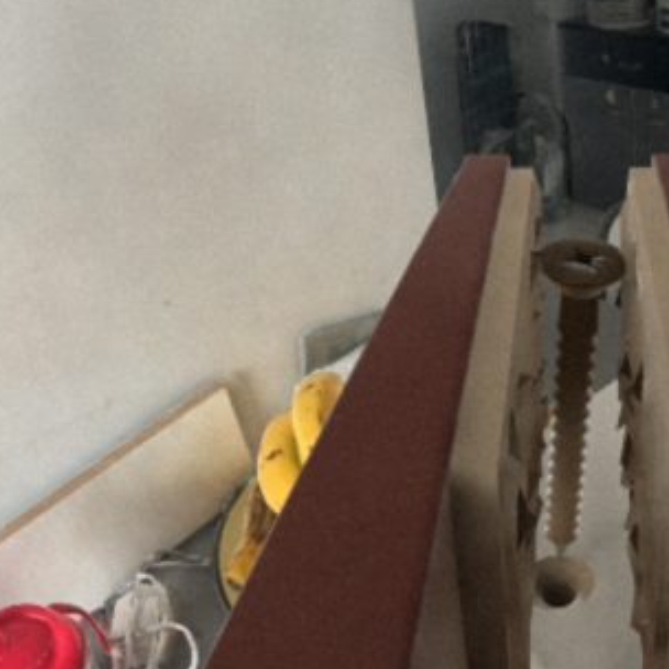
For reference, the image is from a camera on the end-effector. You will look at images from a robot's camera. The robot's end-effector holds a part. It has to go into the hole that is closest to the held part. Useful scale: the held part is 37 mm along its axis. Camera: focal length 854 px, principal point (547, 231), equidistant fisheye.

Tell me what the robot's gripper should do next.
Swing the part's top 6° left and 2° away from the camera, pivoting on its bottom. Move the part 1.8 mm toward the camera. Then push it straight in.

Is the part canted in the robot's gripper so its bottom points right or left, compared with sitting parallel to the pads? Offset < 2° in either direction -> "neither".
left
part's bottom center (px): (559, 561)
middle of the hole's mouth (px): (557, 582)
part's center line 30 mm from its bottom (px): (577, 326)
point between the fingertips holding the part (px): (581, 288)
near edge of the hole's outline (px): (560, 606)
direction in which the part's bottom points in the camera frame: [-0.04, 0.88, 0.46]
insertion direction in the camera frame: [0.06, 0.90, 0.44]
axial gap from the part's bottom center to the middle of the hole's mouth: 1.2 mm
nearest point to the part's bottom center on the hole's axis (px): (557, 575)
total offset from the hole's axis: 1.8 mm
